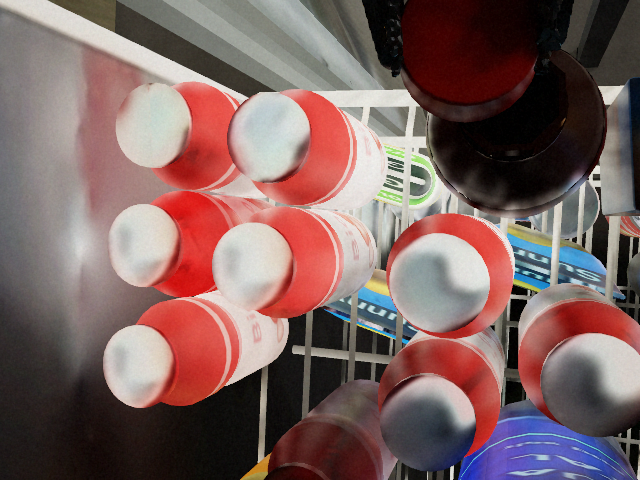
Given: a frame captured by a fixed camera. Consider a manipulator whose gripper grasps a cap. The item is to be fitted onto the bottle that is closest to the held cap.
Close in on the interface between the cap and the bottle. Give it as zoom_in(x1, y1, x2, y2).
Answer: zoom_in(300, 0, 590, 290)
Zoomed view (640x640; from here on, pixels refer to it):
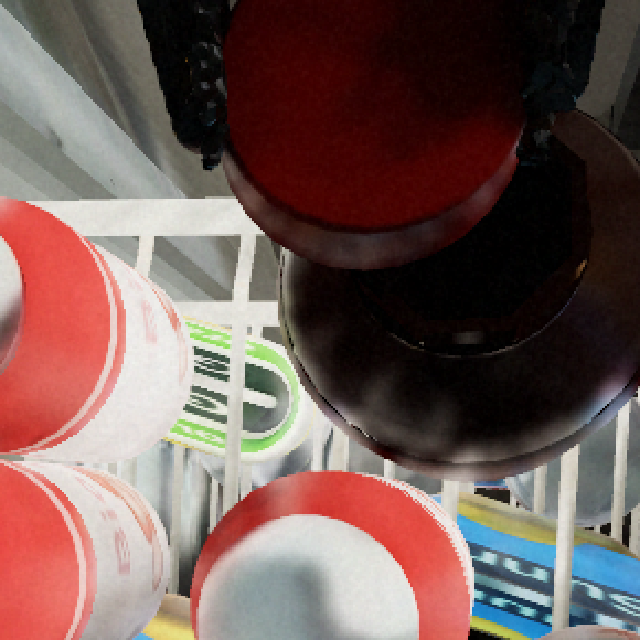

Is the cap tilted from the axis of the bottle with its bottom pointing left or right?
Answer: left

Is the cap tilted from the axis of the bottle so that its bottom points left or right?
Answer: left

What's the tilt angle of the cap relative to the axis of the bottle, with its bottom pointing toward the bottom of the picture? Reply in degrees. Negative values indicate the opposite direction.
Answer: -1

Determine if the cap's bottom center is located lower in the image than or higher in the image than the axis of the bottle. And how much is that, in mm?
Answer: higher, 10 mm

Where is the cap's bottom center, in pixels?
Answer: (369, 116)

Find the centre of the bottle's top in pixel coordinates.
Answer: (467, 222)

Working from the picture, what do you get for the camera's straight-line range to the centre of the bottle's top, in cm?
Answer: 15.4 cm

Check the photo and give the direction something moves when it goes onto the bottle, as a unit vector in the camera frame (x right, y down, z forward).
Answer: [0.30, -0.02, 0.95]

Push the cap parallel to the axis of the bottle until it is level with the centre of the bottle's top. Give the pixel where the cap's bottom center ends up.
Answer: (372, 128)

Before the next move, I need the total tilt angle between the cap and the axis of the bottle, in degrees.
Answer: 5°
